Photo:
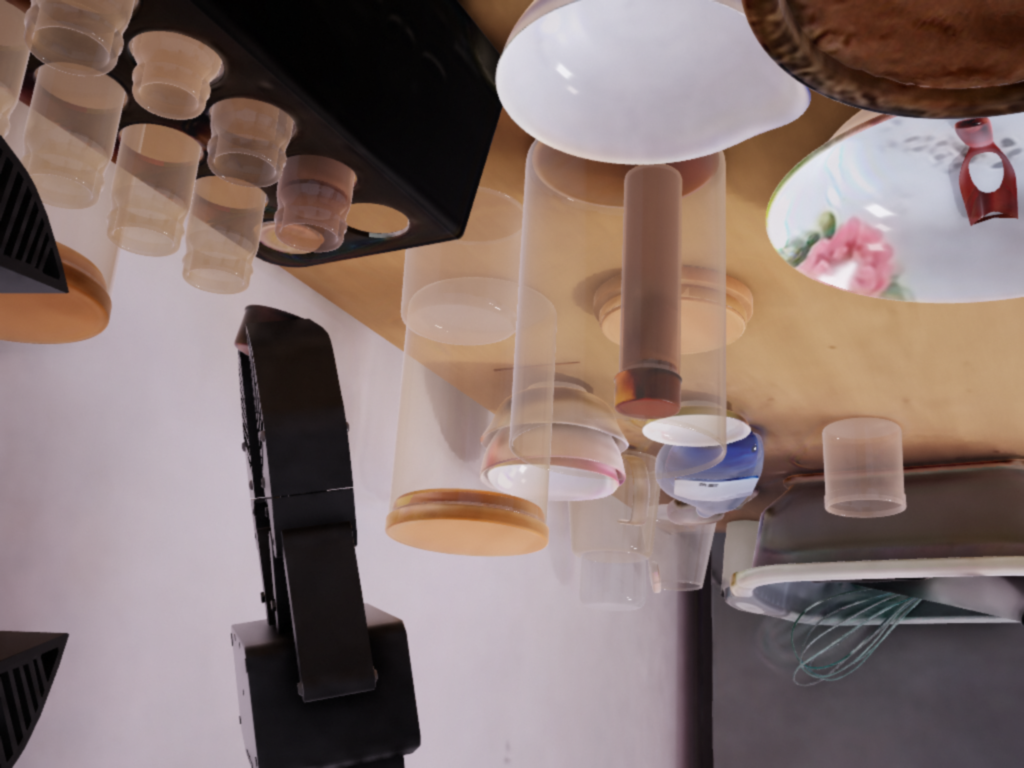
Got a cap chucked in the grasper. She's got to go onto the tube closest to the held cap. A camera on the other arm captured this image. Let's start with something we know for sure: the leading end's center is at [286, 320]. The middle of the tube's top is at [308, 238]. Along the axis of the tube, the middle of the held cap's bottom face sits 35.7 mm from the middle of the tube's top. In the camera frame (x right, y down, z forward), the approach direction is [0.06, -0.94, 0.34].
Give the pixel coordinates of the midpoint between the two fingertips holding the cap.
[279, 327]
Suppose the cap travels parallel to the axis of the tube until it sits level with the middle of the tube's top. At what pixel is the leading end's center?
[298, 234]
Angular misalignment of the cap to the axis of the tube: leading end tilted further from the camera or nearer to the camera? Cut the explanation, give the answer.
Nearer
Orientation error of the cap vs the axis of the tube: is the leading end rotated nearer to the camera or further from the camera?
Nearer
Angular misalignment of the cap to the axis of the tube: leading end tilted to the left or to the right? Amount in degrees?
11° right
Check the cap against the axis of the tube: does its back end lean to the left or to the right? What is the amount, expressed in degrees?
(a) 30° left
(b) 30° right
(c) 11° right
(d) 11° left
d
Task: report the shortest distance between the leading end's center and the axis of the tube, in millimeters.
4.5
